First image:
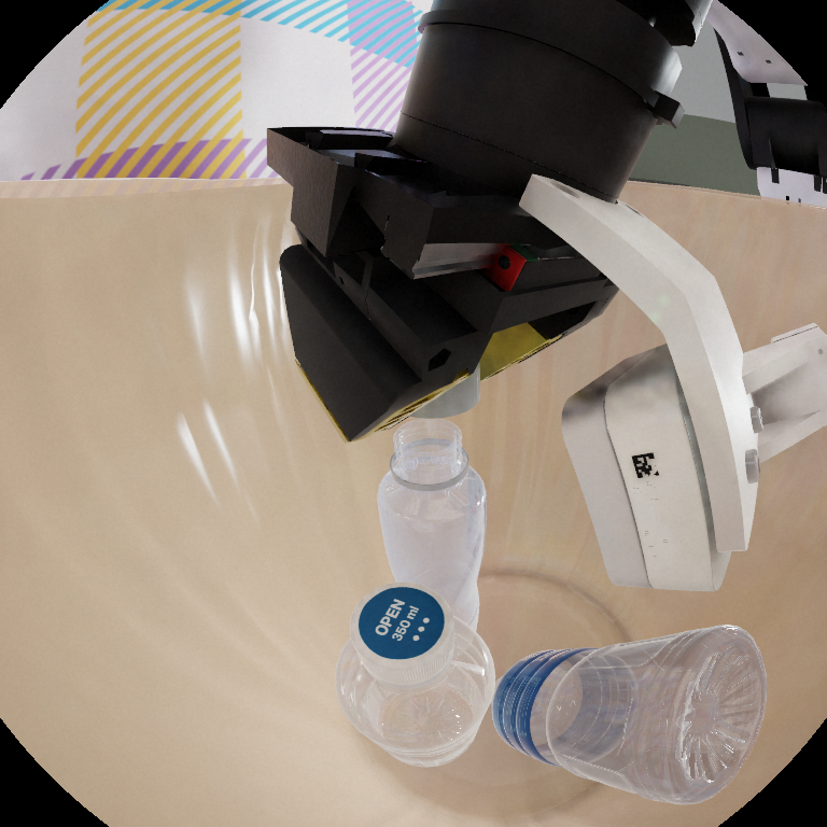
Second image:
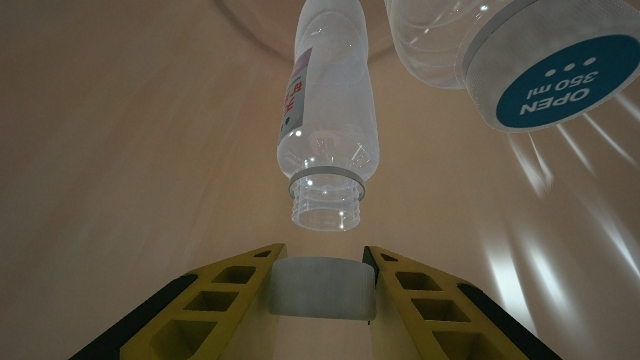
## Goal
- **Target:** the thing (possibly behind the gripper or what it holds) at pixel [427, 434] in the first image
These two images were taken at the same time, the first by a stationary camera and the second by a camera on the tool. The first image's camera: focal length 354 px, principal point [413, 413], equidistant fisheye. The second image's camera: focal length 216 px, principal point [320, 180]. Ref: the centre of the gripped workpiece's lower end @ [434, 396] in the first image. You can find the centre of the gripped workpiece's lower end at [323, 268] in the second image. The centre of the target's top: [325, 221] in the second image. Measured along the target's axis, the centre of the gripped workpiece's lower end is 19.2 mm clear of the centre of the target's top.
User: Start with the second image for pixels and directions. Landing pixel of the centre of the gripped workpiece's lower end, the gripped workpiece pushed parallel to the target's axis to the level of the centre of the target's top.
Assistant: [324, 216]

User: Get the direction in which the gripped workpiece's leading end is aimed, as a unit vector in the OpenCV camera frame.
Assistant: [0.05, -0.85, 0.53]

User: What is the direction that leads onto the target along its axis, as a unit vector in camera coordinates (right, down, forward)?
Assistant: [0.04, -0.85, 0.53]

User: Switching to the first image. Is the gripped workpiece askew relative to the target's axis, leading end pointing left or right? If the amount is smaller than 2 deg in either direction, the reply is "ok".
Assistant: ok

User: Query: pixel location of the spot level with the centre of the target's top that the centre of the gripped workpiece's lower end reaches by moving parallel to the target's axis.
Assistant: [436, 438]

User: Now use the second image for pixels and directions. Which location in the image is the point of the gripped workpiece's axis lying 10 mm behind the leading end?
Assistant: [321, 300]

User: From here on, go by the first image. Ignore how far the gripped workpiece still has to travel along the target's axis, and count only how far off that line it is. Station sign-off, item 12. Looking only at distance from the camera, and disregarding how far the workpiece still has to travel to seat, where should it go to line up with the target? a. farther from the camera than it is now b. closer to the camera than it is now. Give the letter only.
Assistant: a

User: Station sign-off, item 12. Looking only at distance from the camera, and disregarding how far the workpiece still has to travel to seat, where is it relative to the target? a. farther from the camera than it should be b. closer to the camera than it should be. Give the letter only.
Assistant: b

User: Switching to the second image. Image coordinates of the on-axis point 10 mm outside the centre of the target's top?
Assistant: [324, 245]

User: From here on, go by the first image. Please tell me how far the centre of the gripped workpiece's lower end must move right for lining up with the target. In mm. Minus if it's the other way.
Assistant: -3.6

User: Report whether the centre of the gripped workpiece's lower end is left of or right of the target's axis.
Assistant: right

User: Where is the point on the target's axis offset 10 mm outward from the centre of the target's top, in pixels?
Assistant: [425, 412]

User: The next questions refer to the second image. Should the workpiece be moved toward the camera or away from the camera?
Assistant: away from the camera

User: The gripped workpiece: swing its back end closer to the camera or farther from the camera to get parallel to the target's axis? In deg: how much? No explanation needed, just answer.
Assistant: 0 deg

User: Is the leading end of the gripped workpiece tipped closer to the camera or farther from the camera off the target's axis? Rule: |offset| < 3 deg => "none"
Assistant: none
